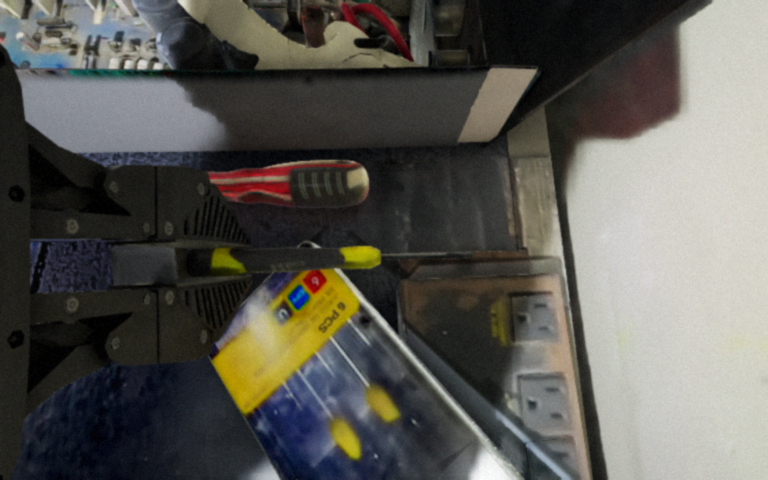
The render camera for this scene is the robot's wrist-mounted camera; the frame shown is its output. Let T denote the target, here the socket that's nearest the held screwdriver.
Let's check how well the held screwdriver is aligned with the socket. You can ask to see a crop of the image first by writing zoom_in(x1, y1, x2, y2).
zoom_in(140, 190, 300, 350)
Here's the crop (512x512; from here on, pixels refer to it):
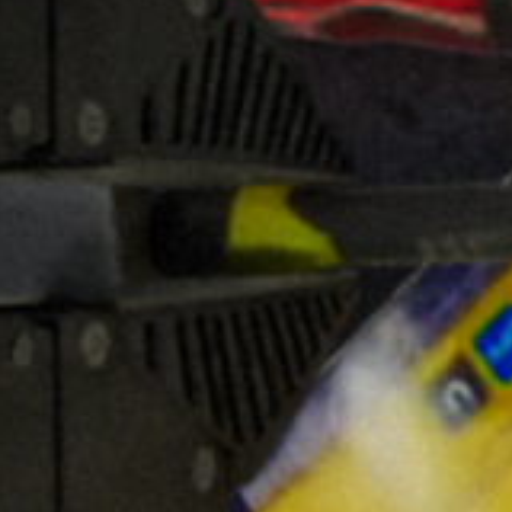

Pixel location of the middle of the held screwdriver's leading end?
[165, 233]

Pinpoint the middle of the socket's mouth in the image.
[169, 232]

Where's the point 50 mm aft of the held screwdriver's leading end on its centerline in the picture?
[486, 224]

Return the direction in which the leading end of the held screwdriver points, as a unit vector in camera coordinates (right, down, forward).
[-1.00, 0.03, -0.05]

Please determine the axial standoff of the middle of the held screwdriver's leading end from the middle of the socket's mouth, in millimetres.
0.6 mm

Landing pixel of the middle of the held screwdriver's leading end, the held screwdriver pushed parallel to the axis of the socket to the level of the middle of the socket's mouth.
[161, 233]

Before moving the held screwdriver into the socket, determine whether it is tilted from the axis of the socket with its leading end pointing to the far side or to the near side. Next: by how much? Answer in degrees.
far side, 0.2°

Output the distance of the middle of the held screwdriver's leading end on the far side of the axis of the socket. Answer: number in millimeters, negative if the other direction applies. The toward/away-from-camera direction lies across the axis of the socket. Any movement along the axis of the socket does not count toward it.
-2.7

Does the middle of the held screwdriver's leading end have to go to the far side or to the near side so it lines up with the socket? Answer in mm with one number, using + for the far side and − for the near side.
+2.7

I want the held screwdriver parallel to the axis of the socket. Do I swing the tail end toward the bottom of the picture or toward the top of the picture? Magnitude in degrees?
up, 0.7°

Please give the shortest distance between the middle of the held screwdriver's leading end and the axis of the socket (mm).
2.7 mm
